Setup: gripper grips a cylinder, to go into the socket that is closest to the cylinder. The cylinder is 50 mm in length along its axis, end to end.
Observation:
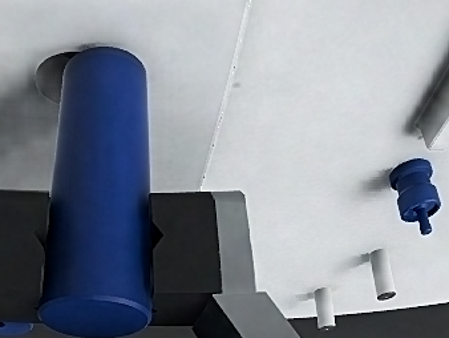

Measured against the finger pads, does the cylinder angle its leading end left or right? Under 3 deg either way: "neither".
neither
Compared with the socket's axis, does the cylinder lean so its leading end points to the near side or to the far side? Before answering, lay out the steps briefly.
If it were straight, the cylinder would be seen about 48° from end-on
It's seen about 44° from end-on
Its back end leans 48 - 44 = 4° to the near side, so its leading end points to the far side
Answer: far side
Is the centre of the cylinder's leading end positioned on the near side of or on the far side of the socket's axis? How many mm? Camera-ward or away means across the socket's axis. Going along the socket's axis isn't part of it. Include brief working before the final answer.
Leading end at (105, 76), socket at (76, 81)
Gap along the axis ≈ 1.8 mm
Pushed straight in, it lands at (105, 69)
Its miss has a component of 13.5 px to the near side
Scale that way ≈ 3.35 px/mm
Offset = 13.5 / 3.35 = 4.0 mm
Answer: near side, 4.0 mm
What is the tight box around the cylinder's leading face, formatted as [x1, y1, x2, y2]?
[63, 44, 146, 104]
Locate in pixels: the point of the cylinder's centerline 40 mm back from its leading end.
(97, 261)
